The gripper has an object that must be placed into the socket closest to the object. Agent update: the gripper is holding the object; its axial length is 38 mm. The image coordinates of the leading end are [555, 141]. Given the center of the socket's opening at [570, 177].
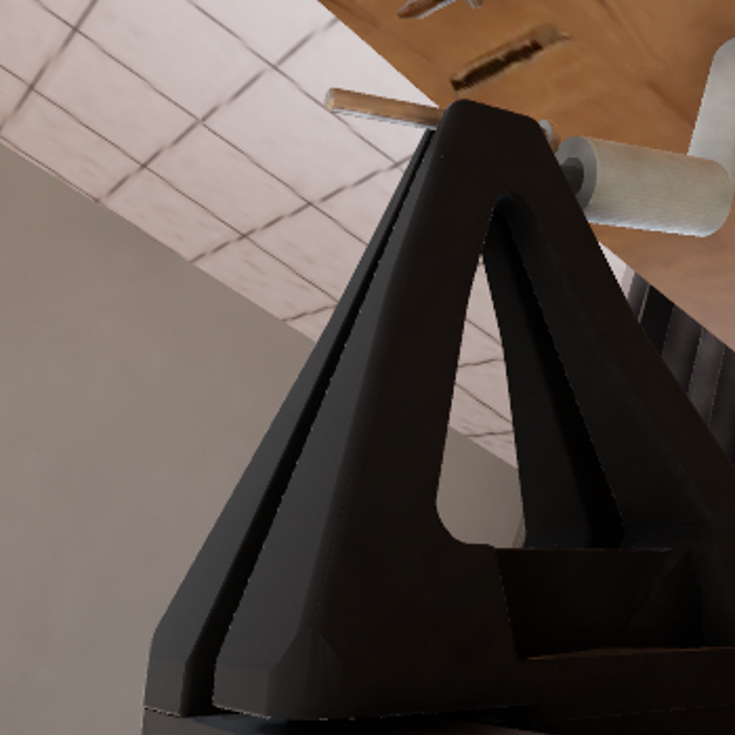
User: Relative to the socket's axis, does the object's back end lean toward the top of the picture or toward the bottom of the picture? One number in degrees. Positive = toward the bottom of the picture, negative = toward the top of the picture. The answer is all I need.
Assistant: 0

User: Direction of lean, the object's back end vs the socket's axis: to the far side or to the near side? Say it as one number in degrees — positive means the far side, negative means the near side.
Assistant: 0

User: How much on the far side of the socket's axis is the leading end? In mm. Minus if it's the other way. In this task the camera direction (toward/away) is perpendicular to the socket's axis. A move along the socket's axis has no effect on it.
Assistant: +2.8

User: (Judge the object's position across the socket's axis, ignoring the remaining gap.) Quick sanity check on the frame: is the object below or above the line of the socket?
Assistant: Above

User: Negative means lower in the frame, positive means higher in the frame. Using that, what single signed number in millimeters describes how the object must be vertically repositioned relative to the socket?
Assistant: -5.0 mm

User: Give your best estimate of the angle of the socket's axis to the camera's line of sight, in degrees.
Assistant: 54 degrees

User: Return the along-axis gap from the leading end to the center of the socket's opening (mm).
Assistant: 1.9 mm

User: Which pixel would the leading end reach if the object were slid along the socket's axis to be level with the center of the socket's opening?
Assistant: [565, 143]
